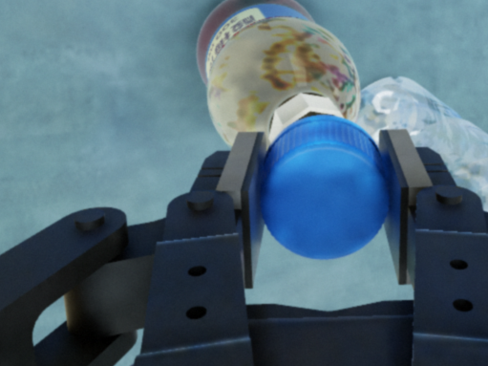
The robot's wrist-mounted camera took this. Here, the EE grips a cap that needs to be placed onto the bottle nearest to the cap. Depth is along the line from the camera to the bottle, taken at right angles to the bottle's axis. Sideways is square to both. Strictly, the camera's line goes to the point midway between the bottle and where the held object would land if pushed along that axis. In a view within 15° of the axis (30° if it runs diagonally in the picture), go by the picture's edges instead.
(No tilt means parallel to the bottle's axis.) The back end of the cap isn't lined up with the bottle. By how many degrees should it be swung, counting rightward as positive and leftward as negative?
+10°

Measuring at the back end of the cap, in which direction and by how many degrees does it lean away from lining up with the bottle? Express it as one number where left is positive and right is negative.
+10°

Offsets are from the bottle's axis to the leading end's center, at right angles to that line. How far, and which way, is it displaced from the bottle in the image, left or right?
2.0 mm left

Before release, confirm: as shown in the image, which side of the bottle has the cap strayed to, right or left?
Left

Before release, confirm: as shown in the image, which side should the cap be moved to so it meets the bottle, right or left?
Right

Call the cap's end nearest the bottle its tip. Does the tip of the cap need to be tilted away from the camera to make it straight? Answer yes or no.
no

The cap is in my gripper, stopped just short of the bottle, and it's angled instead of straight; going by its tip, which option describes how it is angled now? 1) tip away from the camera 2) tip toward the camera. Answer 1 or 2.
1

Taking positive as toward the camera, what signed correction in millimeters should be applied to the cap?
-6.6 mm

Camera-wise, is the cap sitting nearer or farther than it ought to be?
nearer

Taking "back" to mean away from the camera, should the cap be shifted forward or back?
back
